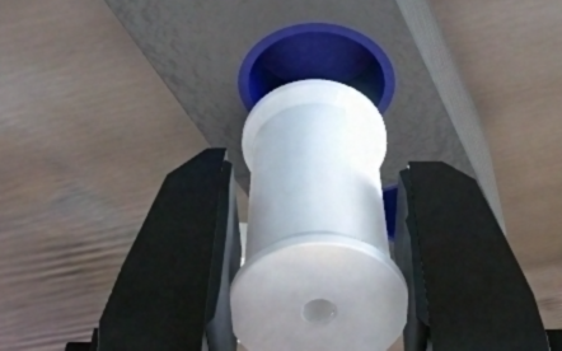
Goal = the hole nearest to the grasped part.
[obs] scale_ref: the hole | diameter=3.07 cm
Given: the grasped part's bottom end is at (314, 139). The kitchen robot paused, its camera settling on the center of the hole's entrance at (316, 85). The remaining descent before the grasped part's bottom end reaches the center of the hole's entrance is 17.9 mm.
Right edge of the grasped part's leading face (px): (385, 139)
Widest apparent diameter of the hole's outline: 136 px
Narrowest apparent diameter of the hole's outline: 103 px
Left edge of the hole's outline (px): (248, 85)
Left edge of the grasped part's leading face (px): (242, 140)
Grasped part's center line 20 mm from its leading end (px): (316, 200)
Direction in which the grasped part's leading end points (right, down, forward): [-0.04, -0.54, 0.84]
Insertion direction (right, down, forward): [-0.02, -0.66, 0.75]
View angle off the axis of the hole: 41°
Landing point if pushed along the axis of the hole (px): (314, 84)
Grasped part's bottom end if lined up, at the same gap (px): (316, 141)

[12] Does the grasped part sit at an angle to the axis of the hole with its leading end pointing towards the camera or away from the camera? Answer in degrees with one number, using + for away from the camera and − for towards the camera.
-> 9

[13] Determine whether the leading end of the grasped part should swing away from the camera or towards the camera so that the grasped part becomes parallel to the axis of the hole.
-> Towards

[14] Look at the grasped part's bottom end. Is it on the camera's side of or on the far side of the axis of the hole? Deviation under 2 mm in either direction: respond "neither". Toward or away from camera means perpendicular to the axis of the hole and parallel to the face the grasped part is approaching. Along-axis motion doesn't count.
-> neither

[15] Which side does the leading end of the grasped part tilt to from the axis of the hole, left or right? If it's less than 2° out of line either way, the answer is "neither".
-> neither
